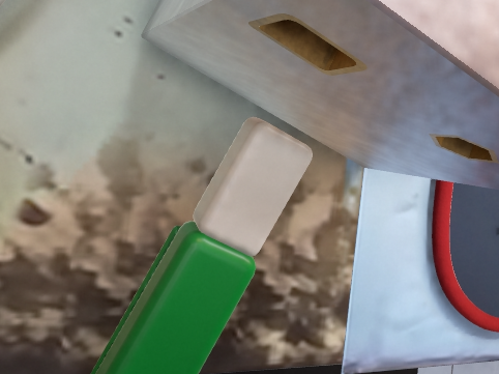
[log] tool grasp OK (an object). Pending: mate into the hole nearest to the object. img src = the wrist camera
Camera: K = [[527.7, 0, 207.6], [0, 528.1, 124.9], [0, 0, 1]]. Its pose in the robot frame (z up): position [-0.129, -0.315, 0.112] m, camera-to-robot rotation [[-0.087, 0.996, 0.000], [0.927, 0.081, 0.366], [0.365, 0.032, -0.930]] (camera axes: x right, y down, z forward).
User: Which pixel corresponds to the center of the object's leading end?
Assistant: (282, 131)
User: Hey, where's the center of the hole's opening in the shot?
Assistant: (308, 46)
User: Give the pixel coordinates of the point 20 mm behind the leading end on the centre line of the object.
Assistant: (212, 255)
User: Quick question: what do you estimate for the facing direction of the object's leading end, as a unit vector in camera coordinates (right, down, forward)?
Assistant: [0.49, -0.87, -0.04]
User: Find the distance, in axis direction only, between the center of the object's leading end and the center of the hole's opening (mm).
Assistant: 12.0
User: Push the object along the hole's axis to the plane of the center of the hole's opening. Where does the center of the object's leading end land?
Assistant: (317, 56)
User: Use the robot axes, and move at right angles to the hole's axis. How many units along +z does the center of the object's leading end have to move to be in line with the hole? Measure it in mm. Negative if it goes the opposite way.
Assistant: 1.3
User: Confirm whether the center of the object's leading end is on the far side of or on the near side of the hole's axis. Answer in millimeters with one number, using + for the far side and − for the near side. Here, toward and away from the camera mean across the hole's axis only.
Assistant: 2.3
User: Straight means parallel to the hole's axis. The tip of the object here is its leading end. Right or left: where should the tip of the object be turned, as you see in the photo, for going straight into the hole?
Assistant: left
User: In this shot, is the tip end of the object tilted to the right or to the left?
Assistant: It's tilted to the right.
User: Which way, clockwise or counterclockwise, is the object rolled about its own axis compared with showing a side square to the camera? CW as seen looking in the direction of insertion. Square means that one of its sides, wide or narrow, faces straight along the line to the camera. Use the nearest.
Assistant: clockwise
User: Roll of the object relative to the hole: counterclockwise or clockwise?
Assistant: counterclockwise
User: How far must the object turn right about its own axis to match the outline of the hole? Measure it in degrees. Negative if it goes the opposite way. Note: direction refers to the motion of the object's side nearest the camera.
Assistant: 5
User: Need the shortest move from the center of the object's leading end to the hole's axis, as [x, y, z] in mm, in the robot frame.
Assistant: [-1.0, -2.4, 1.3]
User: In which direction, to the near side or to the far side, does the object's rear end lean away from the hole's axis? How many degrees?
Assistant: 10° to the far side
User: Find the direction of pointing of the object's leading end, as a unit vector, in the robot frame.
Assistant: [-0.91, 0.37, 0.19]
